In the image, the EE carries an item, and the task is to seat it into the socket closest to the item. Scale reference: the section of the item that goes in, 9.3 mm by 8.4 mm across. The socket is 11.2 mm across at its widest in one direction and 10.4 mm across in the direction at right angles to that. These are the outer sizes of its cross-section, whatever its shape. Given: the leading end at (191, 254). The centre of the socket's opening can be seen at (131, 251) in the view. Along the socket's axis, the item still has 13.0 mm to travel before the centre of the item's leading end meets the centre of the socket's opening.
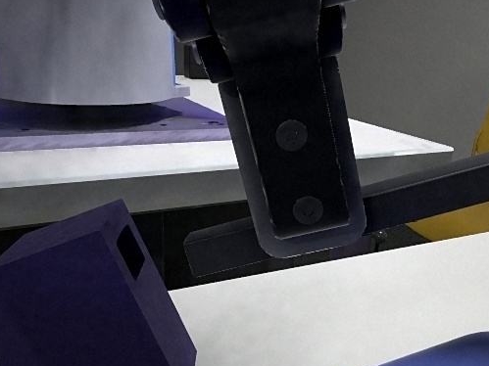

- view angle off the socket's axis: 69°
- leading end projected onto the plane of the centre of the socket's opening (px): (137, 273)
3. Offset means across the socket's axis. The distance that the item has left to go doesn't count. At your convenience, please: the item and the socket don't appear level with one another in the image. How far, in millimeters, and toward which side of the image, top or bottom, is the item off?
Toward the bottom, 5.3 mm
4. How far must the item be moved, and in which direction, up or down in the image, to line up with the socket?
5.3 mm up
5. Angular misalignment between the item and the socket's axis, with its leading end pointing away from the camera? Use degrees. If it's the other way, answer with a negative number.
0
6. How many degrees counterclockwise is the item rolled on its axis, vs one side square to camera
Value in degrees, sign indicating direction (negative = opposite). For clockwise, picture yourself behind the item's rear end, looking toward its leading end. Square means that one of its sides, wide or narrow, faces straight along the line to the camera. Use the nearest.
16
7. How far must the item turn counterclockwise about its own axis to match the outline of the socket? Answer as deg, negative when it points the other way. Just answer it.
8
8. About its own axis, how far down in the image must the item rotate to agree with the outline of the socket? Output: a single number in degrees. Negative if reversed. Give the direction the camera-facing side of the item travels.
8
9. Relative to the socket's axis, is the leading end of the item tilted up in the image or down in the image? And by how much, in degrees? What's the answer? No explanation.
5° up
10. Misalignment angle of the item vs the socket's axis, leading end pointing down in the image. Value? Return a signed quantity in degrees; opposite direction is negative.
-5
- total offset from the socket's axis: 5.4 mm
